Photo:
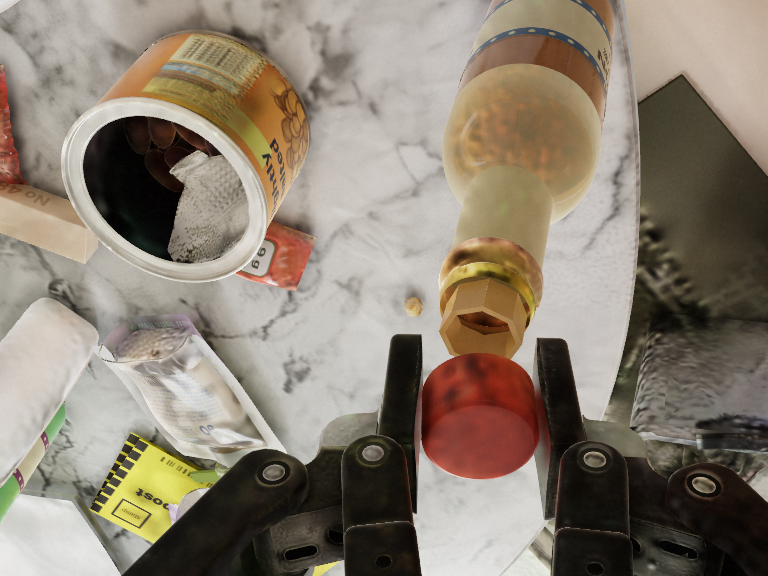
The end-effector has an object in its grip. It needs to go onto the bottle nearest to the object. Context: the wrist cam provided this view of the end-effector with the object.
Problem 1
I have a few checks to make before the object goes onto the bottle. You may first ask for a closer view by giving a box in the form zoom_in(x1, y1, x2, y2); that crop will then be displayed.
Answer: zoom_in(370, 250, 640, 520)
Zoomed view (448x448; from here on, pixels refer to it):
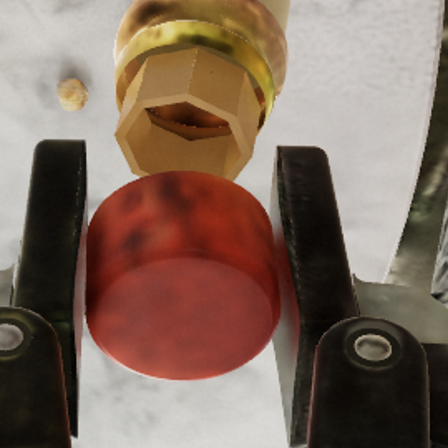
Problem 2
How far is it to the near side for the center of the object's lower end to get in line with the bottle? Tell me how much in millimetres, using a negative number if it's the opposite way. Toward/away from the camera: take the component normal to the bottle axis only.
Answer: -3
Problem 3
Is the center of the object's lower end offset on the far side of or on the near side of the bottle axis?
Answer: near side
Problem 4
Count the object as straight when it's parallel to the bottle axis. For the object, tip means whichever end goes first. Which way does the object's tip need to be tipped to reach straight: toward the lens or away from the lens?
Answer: Toward the lens, by 3.1°.
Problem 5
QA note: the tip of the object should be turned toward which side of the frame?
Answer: Right
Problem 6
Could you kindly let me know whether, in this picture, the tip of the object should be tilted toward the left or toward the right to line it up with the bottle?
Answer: The tip should be tilted toward the right.
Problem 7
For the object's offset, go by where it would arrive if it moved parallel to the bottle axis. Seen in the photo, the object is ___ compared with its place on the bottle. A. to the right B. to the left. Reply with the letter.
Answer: A
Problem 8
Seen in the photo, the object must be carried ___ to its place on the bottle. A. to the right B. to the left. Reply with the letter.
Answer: B
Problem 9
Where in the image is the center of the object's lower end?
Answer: x=179, y=240
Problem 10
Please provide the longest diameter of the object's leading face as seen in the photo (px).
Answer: 186
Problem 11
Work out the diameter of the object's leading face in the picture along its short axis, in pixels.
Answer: 135
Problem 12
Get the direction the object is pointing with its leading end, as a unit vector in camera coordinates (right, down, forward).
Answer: [0.03, -0.62, 0.78]
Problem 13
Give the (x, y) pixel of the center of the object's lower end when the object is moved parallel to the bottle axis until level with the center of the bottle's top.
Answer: x=202, y=134
